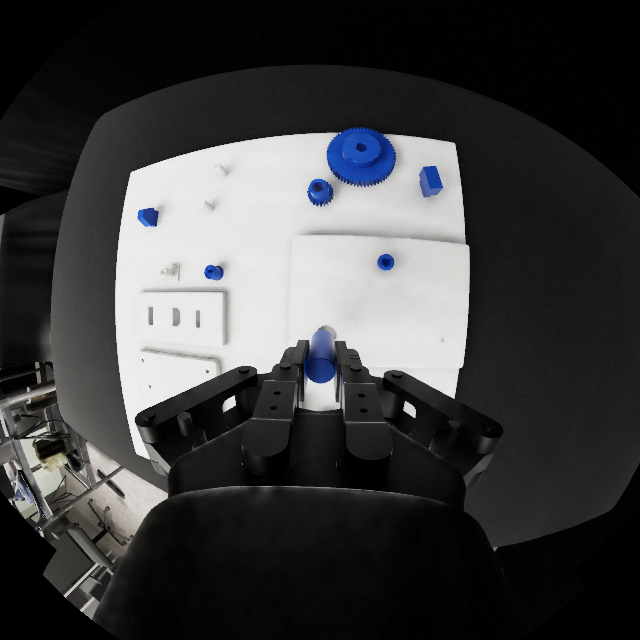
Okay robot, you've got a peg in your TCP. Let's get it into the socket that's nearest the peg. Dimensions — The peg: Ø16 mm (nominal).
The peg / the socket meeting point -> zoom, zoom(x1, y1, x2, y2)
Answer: zoom(270, 280, 370, 380)
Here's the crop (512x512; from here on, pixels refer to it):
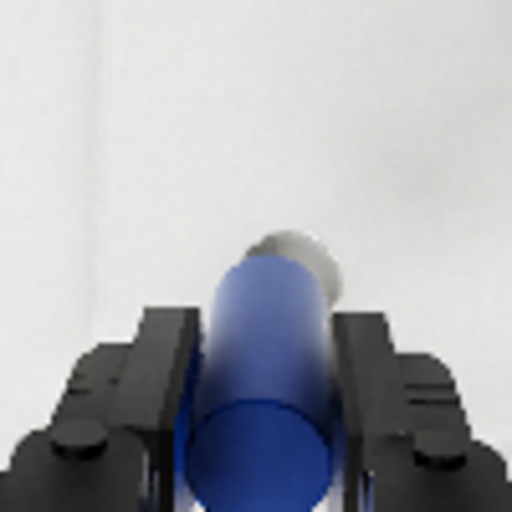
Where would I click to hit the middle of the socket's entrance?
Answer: (288, 284)
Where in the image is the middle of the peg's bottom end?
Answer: (268, 308)
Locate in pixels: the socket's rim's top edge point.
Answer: (288, 230)
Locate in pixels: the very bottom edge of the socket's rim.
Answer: (288, 337)
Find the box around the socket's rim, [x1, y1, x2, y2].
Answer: [235, 231, 341, 336]
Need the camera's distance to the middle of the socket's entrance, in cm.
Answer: 20.9 cm
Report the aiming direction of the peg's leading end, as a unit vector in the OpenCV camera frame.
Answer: [0.03, -0.27, 0.96]
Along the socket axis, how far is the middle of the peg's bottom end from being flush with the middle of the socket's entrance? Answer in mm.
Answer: Unclear from nearly end-on: about 8 to 30 mm. A look from the side would help.
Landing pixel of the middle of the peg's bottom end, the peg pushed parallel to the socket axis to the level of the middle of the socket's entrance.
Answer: (284, 285)
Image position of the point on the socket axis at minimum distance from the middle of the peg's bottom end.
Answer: (272, 306)
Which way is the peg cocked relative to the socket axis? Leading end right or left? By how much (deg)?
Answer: Left, 5°
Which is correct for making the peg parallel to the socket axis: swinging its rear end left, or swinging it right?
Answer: Left
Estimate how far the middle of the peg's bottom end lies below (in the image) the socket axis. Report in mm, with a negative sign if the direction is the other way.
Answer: 0
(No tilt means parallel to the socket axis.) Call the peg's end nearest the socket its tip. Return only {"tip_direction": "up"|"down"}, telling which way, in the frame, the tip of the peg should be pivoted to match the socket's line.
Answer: {"tip_direction": "down"}
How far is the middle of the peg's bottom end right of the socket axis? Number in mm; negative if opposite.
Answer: -1
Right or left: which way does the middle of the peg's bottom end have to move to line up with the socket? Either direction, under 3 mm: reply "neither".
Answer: neither
